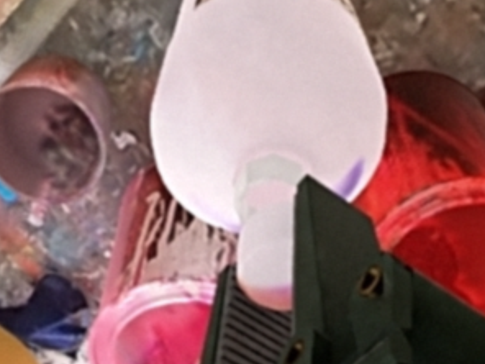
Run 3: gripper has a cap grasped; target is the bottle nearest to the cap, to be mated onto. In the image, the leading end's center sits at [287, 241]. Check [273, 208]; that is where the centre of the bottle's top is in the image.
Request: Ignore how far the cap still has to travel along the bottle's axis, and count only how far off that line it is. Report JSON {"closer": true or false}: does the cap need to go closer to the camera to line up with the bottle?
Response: {"closer": true}
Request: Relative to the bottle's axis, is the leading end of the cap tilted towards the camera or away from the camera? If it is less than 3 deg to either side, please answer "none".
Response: none
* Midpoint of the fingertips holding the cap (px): [293, 253]
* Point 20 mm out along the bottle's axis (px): [277, 250]
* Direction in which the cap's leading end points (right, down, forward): [-0.06, -0.44, 0.90]
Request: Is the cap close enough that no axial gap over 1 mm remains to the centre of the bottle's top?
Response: No
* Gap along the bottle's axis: 5.6 mm
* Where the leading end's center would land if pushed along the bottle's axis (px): [286, 230]
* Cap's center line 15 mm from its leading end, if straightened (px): [290, 274]
